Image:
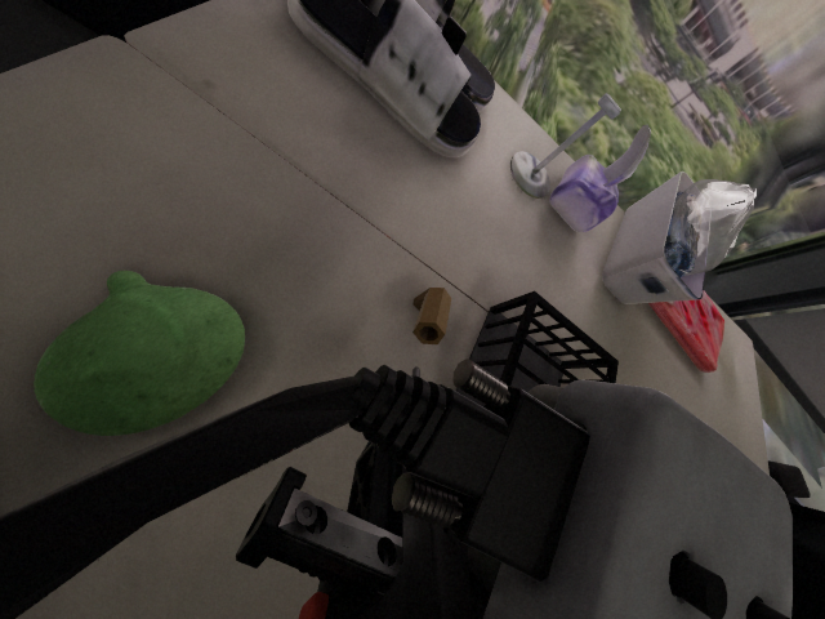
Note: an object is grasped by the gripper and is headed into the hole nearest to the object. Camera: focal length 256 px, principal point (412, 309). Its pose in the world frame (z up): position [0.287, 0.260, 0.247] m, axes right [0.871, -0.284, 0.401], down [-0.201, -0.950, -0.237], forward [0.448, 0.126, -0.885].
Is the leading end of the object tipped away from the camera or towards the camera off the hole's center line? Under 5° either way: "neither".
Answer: away
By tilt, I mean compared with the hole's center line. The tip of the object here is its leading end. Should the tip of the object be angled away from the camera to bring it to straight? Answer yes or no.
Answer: no
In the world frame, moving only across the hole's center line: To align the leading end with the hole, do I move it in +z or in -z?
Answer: +z
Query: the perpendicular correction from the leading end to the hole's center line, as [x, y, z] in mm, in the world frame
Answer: [1.6, 1.4, 4.0]
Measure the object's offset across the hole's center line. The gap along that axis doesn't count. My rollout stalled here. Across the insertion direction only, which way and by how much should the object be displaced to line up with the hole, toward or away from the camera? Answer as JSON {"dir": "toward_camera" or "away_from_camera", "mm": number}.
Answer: {"dir": "toward_camera", "mm": 4.0}
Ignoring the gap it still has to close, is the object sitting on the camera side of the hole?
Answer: No
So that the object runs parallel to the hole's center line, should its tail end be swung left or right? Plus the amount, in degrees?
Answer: left, 6.3°
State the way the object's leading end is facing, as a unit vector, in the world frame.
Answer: [0.55, 0.49, -0.67]
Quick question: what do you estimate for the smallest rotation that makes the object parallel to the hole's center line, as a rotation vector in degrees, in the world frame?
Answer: [9, -10, 0]
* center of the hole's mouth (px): (428, 333)
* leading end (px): (416, 368)
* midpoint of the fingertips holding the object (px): (409, 413)
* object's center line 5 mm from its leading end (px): (416, 373)
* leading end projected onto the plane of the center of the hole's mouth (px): (425, 336)
